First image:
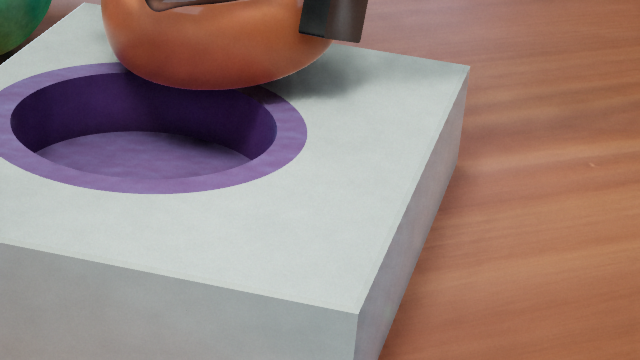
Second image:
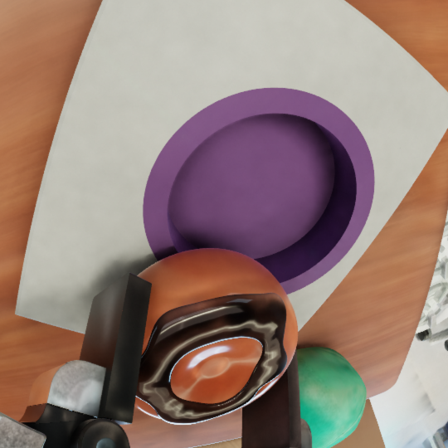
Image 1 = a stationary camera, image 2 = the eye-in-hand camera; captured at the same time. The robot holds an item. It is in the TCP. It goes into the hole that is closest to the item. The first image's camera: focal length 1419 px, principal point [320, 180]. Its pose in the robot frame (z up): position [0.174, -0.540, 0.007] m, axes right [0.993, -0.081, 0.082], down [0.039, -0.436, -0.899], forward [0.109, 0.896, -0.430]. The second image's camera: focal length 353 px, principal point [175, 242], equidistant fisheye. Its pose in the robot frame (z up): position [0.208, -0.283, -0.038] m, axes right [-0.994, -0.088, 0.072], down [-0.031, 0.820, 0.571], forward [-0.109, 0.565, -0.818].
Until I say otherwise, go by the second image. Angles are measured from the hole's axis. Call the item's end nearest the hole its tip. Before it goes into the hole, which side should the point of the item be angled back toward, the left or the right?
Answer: It should be angled back toward the right.

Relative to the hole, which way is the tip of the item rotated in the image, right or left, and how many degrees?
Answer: Left, 10.9 degrees

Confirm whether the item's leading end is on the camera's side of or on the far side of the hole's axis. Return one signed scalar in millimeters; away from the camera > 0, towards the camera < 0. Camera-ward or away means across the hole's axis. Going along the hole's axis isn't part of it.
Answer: 28.4

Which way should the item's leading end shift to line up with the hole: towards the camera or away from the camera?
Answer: towards

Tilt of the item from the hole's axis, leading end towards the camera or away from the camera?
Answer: away

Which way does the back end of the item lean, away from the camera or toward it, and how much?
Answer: Toward the camera, 3.3 degrees.

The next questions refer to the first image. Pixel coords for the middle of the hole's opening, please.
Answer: [145, 121]

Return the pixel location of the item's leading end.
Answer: [226, 37]

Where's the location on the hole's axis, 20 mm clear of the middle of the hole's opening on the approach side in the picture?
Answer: [147, 41]

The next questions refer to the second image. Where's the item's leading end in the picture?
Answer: [193, 320]

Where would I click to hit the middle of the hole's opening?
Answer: [268, 212]

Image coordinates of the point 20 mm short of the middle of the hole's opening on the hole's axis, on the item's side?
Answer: [289, 251]

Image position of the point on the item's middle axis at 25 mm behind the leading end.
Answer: [217, 373]

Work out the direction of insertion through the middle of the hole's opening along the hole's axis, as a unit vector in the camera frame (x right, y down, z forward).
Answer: [-0.07, -0.57, 0.82]

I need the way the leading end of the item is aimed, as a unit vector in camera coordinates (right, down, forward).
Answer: [-0.23, -0.46, 0.86]

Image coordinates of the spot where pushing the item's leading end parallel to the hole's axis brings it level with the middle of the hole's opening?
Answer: [191, 304]

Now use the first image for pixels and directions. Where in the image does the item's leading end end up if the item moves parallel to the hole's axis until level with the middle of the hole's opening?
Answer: [224, 64]

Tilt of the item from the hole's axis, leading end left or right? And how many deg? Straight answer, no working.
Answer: right, 8.6 degrees

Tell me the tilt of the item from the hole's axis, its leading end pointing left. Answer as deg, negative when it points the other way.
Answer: -8.6
